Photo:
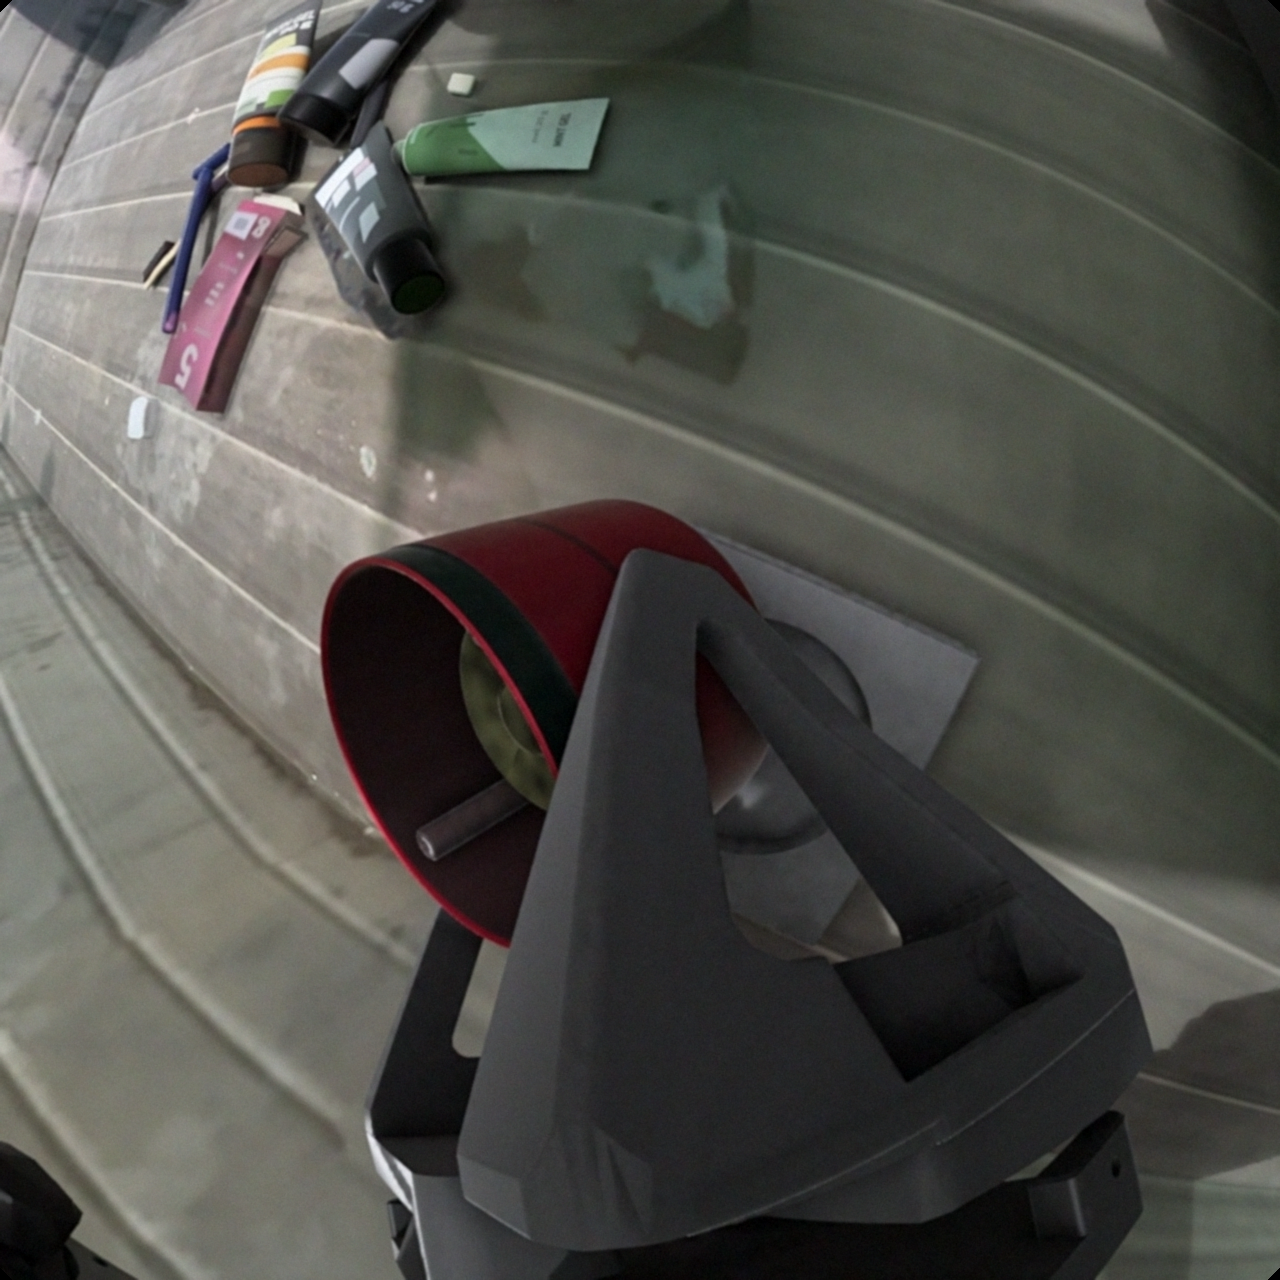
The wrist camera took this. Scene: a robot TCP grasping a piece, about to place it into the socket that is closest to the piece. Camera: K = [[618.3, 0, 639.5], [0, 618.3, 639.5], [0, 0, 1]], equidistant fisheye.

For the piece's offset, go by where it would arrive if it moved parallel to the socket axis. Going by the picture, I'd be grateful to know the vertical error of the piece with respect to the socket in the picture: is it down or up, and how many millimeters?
Up, 28.6 mm
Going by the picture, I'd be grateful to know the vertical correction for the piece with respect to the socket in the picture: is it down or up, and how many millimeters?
Down, 28.6 mm
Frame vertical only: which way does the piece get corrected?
Toward the bottom
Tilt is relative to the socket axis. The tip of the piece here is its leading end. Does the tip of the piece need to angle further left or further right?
Further left
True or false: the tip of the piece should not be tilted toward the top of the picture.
True
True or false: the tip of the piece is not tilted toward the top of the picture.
False
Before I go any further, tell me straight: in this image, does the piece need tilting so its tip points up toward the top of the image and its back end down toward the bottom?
No
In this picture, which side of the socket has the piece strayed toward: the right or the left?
It has strayed toward the left.
